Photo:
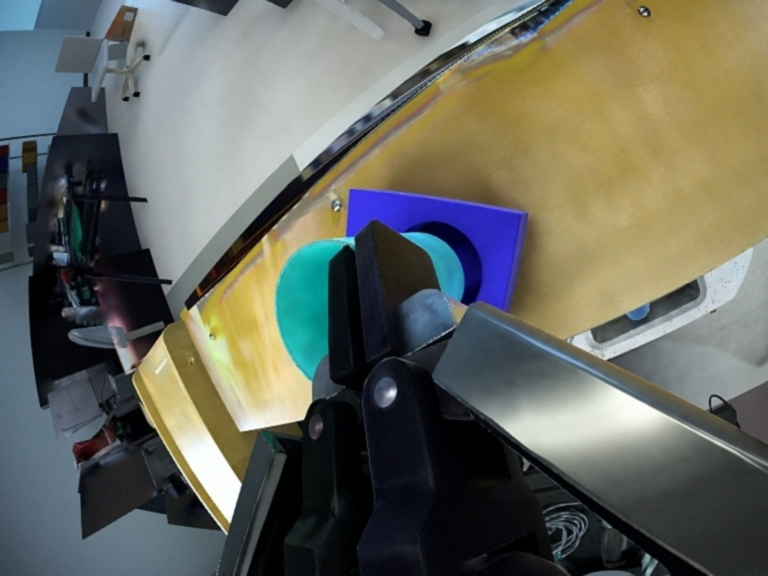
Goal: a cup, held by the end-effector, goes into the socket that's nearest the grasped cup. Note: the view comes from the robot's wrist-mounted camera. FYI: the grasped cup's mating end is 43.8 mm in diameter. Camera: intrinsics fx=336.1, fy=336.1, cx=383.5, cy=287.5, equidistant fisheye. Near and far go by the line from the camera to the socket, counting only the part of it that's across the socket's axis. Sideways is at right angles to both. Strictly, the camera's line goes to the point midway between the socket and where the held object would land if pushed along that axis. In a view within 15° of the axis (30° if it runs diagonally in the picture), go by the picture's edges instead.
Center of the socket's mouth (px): (432, 272)
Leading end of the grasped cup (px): (420, 279)
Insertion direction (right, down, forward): [0.49, -0.23, 0.84]
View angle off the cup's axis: 26°
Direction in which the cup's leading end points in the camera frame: [0.49, -0.23, 0.84]
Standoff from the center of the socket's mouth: 7.5 mm
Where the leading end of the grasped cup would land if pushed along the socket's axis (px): (426, 275)

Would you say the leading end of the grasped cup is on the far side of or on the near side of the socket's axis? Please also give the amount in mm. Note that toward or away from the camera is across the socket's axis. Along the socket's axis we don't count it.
Far side, 3.7 mm

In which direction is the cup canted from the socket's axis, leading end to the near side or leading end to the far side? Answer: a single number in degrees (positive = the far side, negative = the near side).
0
